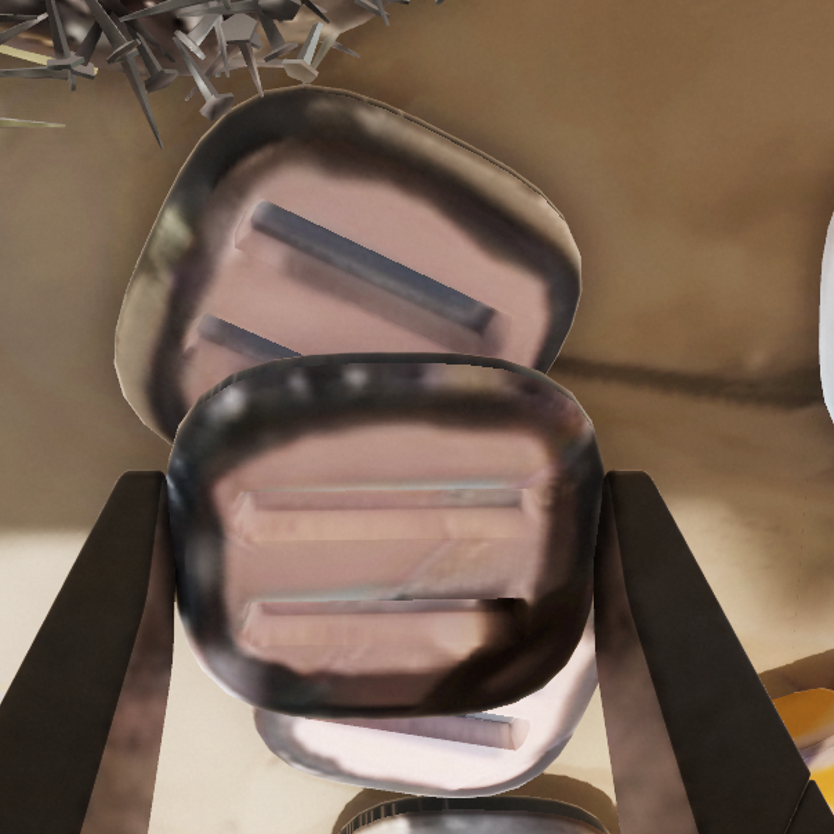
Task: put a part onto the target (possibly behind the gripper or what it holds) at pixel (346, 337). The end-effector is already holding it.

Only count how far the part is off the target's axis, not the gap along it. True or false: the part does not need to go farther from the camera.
True
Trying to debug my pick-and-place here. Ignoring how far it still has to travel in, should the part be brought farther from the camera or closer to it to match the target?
Closer
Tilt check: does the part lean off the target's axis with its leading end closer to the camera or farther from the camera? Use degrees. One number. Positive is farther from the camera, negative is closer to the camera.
0
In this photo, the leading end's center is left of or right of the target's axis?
right
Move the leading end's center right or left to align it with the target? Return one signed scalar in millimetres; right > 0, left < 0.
-3.3
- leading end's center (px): [385, 531]
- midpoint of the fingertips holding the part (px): [373, 490]
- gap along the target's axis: 10.3 mm
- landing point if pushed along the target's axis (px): [382, 477]
